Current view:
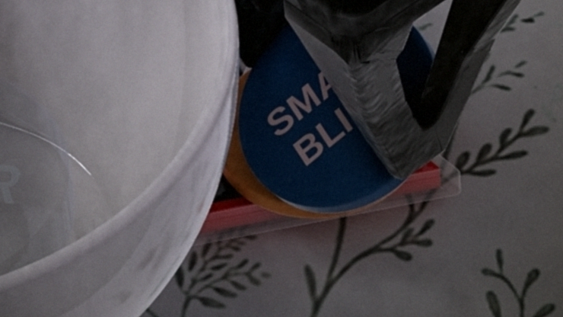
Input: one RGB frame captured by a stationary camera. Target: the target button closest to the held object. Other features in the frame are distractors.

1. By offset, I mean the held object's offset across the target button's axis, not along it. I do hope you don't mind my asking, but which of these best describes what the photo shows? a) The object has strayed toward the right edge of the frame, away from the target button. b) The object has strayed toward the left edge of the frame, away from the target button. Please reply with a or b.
a
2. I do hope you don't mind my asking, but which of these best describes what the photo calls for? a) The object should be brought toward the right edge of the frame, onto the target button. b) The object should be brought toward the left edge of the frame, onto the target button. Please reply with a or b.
b
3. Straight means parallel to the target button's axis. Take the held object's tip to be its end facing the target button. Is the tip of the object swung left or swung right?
It's swung right.
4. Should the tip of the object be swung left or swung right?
It should be swung left.
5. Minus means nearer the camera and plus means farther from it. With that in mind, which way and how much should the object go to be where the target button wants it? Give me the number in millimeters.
+14 mm
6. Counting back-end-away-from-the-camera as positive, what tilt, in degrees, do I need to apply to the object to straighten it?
17.4 degrees
